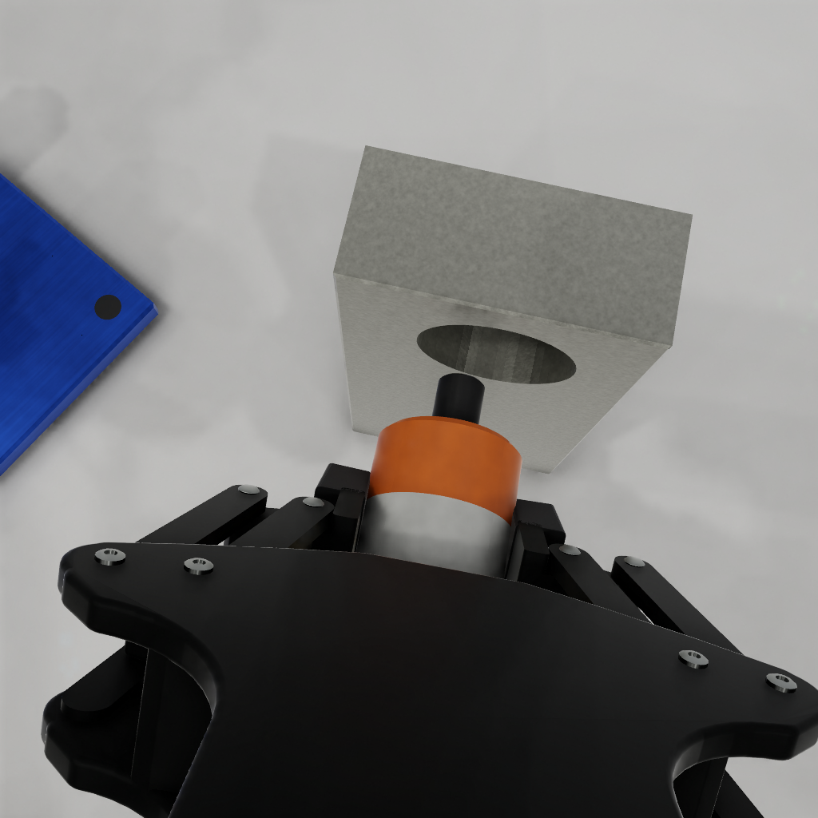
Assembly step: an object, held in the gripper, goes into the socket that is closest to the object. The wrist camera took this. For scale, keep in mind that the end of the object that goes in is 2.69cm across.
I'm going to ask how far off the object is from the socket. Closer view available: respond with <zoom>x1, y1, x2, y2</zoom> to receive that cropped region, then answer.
<zoom>290, 170, 770, 650</zoom>
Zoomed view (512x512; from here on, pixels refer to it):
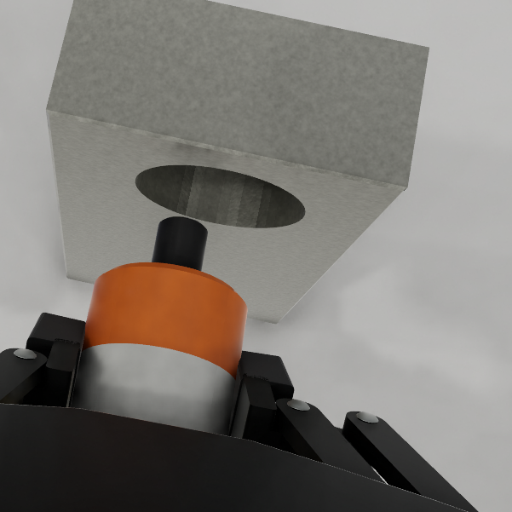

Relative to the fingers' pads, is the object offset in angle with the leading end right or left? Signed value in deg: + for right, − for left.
1

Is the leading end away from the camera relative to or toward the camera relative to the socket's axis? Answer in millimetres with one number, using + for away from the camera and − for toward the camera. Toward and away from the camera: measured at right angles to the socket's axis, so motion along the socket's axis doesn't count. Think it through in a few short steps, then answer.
Leading end at (183, 226), socket at (219, 198)
Gap along the axis ≈ 9.2 mm
Pushed straight in, it lands at (193, 179)
Its miss has a component of 13.8 px toward the camera
Scale that way ≈ 1.73 px/mm
Offset = 13.8 / 1.73 = 8.0 mm
Final answer: -8.0

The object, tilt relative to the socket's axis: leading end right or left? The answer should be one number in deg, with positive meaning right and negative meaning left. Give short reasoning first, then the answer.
Leading end at (183, 226)
30 mm back along its center line: (154, 384)
If it were straight, that would be at (148, 390)
The difference has a component of 5.1 px right
At about 5.89 px/mm, that's 5.1 / 5.89 = 0.9 mm
Its back end leans asin(0.9 / 30) = 2° that way, so its leading end points left
Final answer: -2

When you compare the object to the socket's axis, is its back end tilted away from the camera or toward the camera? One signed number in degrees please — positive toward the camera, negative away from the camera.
10

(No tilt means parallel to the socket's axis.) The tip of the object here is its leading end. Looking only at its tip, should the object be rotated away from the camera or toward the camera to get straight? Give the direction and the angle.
Toward the camera, 10°

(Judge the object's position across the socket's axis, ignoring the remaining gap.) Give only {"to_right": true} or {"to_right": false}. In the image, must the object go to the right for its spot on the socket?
{"to_right": true}

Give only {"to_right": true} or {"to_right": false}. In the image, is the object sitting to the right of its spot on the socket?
{"to_right": false}

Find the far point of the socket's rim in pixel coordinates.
(213, 222)

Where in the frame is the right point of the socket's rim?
(304, 215)

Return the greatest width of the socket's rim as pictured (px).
173 px

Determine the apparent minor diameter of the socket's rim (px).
54 px

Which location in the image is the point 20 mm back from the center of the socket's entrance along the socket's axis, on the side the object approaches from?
(198, 300)

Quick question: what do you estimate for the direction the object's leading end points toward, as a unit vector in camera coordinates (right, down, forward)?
[0.18, -0.89, 0.41]
